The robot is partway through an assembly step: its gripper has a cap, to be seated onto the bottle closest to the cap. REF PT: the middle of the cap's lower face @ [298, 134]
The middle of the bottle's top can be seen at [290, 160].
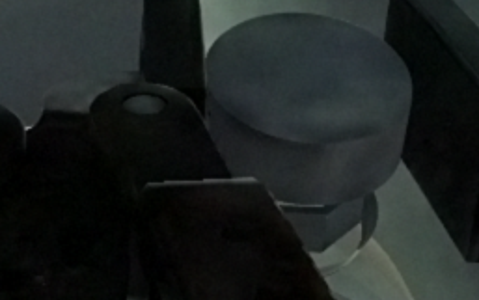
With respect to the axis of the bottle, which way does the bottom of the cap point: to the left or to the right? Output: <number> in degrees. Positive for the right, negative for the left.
0
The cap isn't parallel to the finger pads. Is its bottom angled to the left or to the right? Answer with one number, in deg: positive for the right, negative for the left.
2
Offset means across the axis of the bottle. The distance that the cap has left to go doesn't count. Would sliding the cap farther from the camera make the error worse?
No
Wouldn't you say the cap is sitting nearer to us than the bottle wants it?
Yes
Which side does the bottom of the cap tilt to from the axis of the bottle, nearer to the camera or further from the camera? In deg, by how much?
0°
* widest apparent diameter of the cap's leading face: 205 px
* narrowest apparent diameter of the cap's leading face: 133 px
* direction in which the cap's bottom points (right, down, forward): [0.01, 0.82, 0.58]
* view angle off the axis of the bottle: 47°
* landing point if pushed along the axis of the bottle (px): [292, 180]
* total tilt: 0°
